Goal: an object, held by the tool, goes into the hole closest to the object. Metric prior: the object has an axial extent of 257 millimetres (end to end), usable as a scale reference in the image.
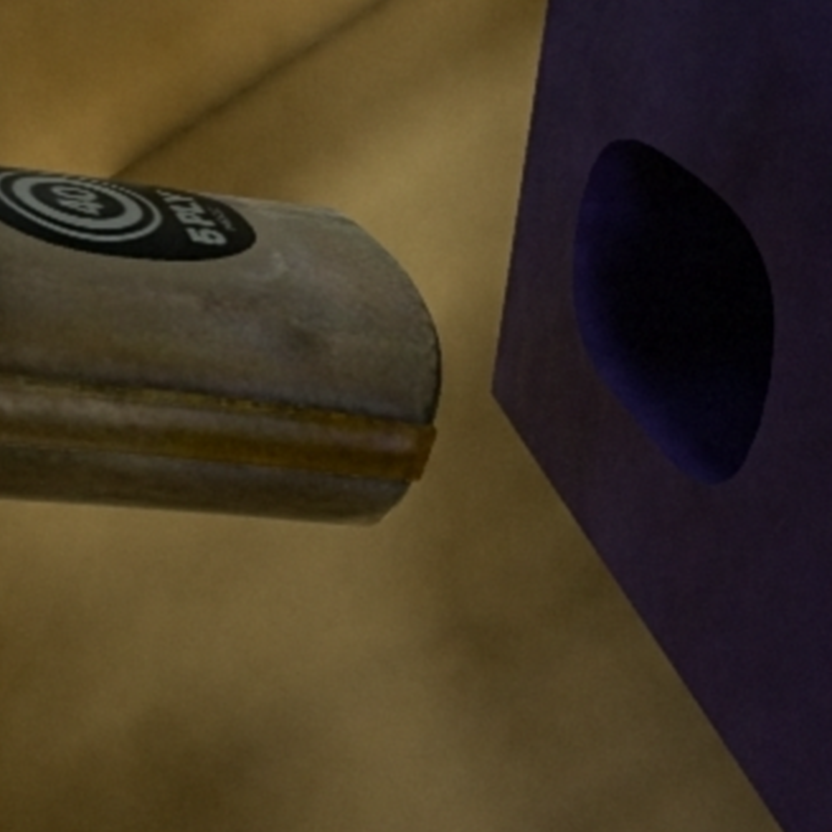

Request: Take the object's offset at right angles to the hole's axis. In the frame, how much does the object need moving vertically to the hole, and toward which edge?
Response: 4 mm, toward the top edge

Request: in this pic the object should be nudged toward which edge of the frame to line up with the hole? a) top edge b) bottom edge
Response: a

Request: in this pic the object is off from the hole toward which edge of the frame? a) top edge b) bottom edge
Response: b

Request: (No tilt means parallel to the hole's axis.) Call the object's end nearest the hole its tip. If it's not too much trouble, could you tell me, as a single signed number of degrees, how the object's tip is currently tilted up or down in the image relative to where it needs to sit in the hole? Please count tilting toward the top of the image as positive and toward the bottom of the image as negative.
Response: -8.0°

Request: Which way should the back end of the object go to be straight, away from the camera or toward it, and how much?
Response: Away from the camera, 15.8 degrees.

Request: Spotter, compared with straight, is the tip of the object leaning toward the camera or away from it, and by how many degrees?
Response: Away from the camera, 15.8°

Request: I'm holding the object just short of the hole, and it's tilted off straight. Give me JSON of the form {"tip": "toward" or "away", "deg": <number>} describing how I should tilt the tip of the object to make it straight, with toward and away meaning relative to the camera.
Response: {"tip": "toward", "deg": 15.8}

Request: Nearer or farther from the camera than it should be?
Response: farther

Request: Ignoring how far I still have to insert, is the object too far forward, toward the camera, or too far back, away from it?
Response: It's too far back.
